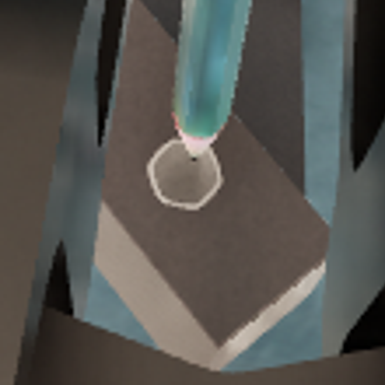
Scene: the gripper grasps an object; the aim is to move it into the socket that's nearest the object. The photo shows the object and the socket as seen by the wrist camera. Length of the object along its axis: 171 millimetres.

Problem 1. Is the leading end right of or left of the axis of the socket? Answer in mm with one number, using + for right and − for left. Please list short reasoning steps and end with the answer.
Leading end at [193, 159], socket at [185, 173]
Gap along the axis ≈ 5.8 mm
Pushed straight in, it lands at [189, 172]
Its miss has a component of 3.7 px right
Scale that way ≈ 7.08 px/mm
Offset = 3.7 / 7.08 = 0.5 mm
So: 0.5

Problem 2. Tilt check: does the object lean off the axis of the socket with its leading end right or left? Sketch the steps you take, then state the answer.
Leading end at [193, 159]
30 mm back along its center line: [207, 66]
If it were straight, that would be at [222, 76]
The difference has a component of 17.5 px left
At about 8.28 px/mm, that's 17.5 / 8.28 = 2.1 mm
Its tail end leans asin(2.1 / 30) = 4° that way, so its leading end points right
So: right

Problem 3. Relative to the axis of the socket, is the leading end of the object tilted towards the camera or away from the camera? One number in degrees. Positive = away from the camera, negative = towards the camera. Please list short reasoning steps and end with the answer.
Leading end at [193, 159]
30 mm back along its center line: [207, 66]
If it were straight, that would be at [222, 76]
The difference has a component of 5.2 px away from the camera
At about 7.66 px/mm, that's 5.2 / 7.66 = 0.7 mm
Its tail end leans asin(0.7 / 30) = 1° that way, so its leading end points towards the camera
So: -1
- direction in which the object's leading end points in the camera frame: [-0.11, 0.53, 0.84]
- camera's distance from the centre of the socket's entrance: 21.3 cm
